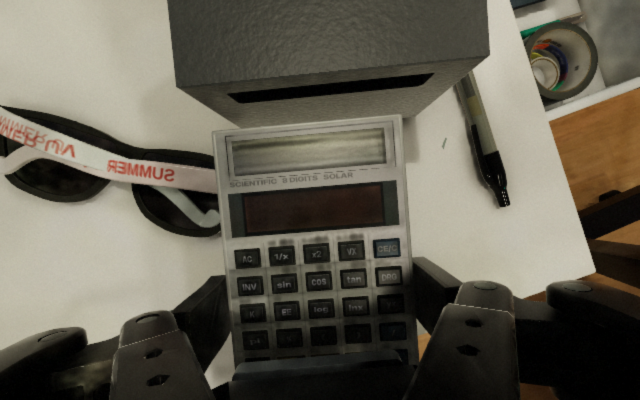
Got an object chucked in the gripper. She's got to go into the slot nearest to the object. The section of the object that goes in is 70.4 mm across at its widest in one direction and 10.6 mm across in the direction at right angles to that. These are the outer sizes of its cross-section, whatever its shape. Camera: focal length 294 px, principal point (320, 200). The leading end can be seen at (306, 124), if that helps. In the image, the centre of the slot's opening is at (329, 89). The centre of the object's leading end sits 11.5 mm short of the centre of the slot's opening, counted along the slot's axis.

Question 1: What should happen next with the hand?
Move the object 0.0097 m right and 0.0030 m toward the camera. Then guide it straight in.
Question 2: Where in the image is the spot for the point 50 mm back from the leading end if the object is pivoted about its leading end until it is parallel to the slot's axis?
(317, 254)
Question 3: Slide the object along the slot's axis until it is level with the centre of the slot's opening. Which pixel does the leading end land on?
(303, 94)
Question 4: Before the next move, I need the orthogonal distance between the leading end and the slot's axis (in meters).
0.0101 m
